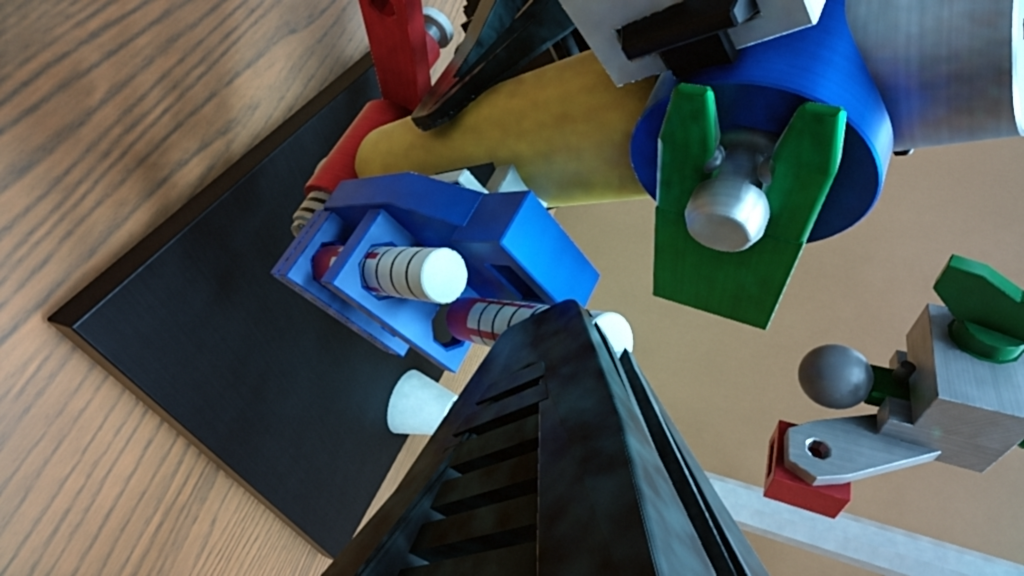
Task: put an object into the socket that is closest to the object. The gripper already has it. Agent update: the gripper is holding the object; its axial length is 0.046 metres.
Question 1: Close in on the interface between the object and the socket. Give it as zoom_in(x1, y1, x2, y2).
zoom_in(420, 230, 570, 380)
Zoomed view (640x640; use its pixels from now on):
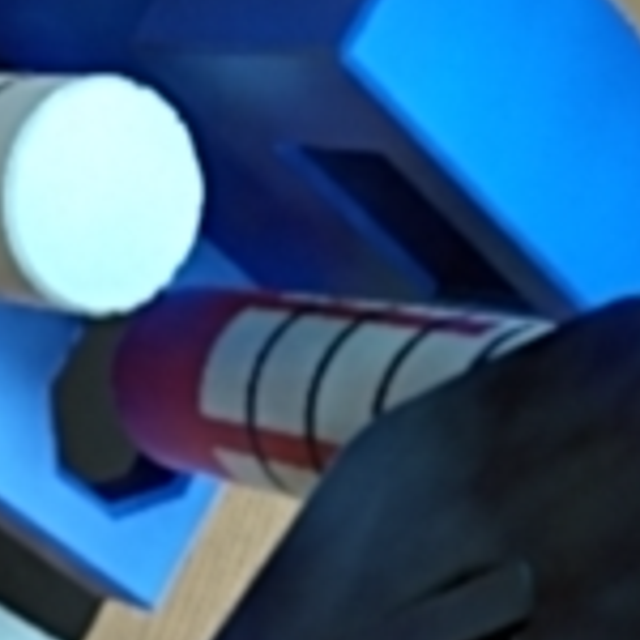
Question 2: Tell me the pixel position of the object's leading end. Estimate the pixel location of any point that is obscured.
(169, 372)
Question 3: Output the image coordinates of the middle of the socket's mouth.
(136, 405)
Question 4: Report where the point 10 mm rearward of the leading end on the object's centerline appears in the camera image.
(268, 390)
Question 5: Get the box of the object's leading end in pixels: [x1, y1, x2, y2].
[97, 293, 239, 450]
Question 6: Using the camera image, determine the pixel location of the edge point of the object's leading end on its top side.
(185, 294)
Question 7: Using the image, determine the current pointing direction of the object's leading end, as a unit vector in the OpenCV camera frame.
[-0.53, -0.04, 0.84]
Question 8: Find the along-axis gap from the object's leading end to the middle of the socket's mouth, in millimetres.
2
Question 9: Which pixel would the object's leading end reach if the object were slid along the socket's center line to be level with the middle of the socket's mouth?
(147, 368)
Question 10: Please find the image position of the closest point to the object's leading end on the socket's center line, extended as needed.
(159, 409)
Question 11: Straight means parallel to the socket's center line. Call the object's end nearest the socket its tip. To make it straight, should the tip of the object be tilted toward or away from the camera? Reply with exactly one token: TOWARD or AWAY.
TOWARD
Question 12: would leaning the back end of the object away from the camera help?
yes
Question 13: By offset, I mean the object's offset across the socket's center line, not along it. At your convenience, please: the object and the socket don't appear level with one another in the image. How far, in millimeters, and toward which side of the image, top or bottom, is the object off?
Toward the top, 2 mm
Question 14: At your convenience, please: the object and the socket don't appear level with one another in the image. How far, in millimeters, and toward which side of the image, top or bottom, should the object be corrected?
Toward the bottom, 2 mm
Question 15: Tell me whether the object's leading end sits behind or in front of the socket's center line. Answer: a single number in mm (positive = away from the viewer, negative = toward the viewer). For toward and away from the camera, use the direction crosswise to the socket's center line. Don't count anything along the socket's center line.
0
